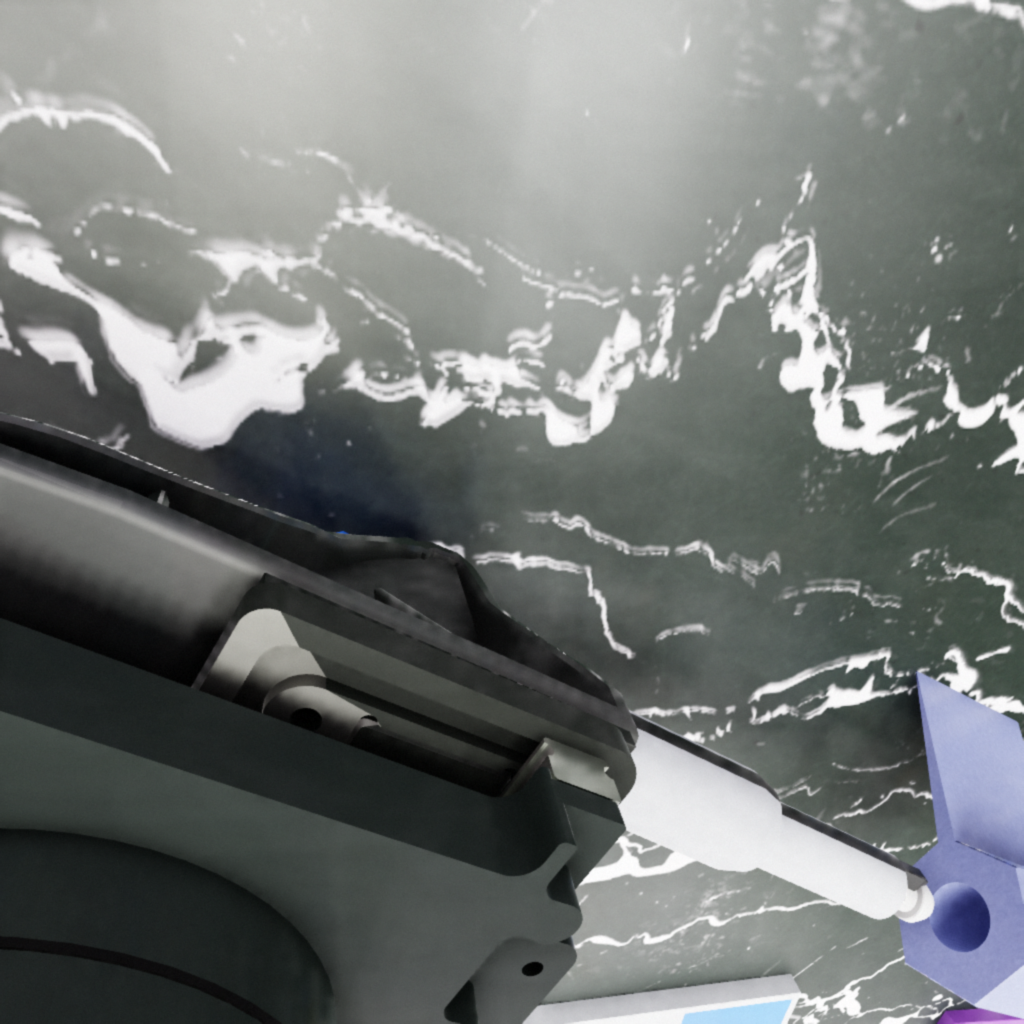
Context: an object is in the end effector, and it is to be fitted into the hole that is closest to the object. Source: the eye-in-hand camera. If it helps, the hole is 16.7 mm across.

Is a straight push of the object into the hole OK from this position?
No. Swing the object's back end 5 degrees down in the image and 8 degrees towards the camera, pivoting on its leading end. Then slide it straight in.

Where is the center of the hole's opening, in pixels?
(958, 916)

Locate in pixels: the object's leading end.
(921, 903)

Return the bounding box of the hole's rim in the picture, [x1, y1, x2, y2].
[929, 882, 990, 952]

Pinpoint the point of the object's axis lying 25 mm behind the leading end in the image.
(848, 870)

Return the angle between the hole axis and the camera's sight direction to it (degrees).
32

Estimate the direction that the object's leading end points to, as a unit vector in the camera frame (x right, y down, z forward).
[0.85, 0.45, 0.28]

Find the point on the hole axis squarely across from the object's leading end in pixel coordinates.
(922, 904)

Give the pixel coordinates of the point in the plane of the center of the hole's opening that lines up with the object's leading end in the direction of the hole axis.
(958, 915)
